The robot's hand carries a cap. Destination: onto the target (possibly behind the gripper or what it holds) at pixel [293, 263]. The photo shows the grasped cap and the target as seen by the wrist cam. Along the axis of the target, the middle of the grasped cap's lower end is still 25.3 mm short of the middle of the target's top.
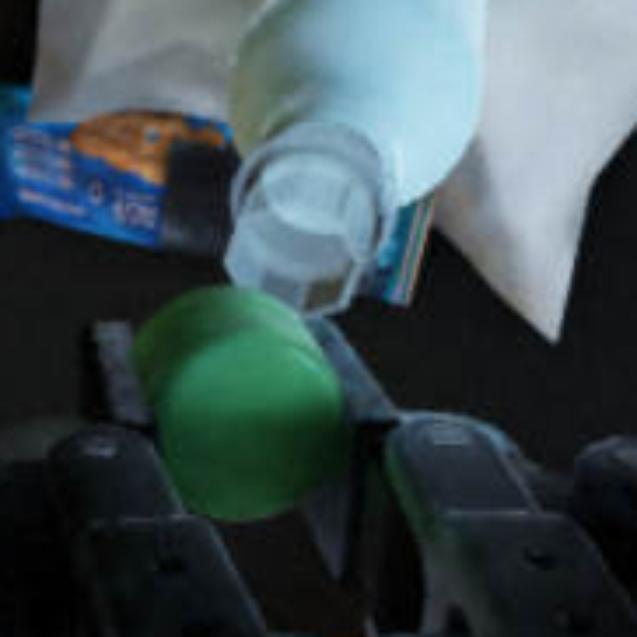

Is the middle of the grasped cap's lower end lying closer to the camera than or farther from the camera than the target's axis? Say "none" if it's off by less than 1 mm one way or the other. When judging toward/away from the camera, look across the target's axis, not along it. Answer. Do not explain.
Farther
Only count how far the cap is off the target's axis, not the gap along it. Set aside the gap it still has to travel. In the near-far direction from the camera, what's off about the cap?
It's too far from the camera.
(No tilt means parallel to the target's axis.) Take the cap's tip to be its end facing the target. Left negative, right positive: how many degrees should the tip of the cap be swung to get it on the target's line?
18°
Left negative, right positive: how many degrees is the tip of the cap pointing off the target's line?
-18°
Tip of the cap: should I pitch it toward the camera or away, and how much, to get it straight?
Toward, 17°
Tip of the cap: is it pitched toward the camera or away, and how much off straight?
Away, 17°
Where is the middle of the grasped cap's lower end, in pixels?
(220, 376)
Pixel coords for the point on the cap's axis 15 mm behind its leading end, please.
(242, 424)
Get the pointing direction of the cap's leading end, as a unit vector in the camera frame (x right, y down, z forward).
[-0.02, -0.32, 0.95]
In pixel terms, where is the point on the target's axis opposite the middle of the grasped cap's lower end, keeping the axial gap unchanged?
(262, 353)
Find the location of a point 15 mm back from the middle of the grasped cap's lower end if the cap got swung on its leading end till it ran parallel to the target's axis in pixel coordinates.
(194, 441)
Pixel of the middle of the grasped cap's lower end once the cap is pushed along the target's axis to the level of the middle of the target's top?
(254, 285)
